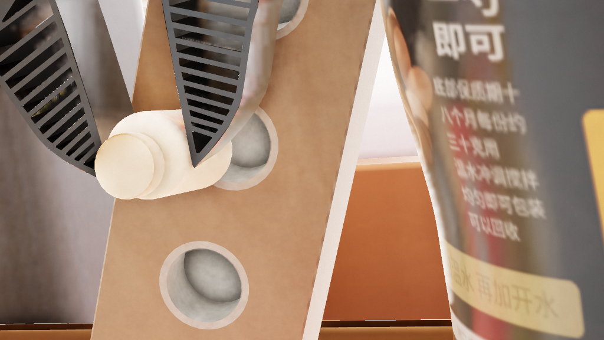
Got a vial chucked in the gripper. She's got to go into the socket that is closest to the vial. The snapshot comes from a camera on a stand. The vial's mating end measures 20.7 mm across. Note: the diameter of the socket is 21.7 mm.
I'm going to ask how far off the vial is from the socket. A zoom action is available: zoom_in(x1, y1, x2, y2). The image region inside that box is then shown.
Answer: zoom_in(120, 40, 360, 280)
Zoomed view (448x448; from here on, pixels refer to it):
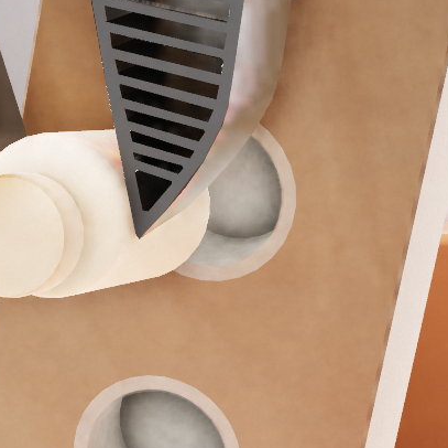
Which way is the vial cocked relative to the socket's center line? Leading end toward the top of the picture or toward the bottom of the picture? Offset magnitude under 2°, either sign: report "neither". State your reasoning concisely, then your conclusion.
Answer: Leading end at (142, 203)
30 mm back along its center line: (66, 215)
If it were straight, that would be at (74, 260)
The difference has a component of 43.1 px toward the top of the picture
At about 7.62 px/mm, that's 43.1 / 7.62 = 5.7 mm
Its tail end leans asin(5.7 / 30) = 11° that way, so its leading end points toward the bottom of the picture
Answer: down
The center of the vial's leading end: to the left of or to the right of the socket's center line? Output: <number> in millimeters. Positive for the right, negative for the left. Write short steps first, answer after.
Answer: Leading end at (142, 203), socket at (208, 193)
Gap along the axis ≈ 14.8 mm
Pushed straight in, it lands at (171, 178)
Its miss has a component of 36.2 px to the left
Scale that way ≈ 6.76 px/mm
Offset = 36.2 / 6.76 = 5.4 mm
Answer: -5.4
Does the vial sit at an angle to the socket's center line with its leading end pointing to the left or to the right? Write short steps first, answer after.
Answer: Leading end at (142, 203)
30 mm back along its center line: (66, 215)
If it were straight, that would be at (74, 260)
The difference has a component of 7.7 px to the left
At about 7.53 px/mm, that's 7.7 / 7.53 = 1.0 mm
Its tail end leans asin(1.0 / 30) = 2° that way, so its leading end points to the right
Answer: right
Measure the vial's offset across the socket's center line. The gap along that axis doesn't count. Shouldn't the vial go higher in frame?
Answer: No
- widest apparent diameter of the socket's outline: 152 px
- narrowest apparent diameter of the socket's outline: 142 px
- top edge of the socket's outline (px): (207, 118)
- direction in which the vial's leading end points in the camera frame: [0.25, -0.06, 0.97]
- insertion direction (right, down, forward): [0.22, -0.25, 0.94]
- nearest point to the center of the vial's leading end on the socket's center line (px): (179, 218)
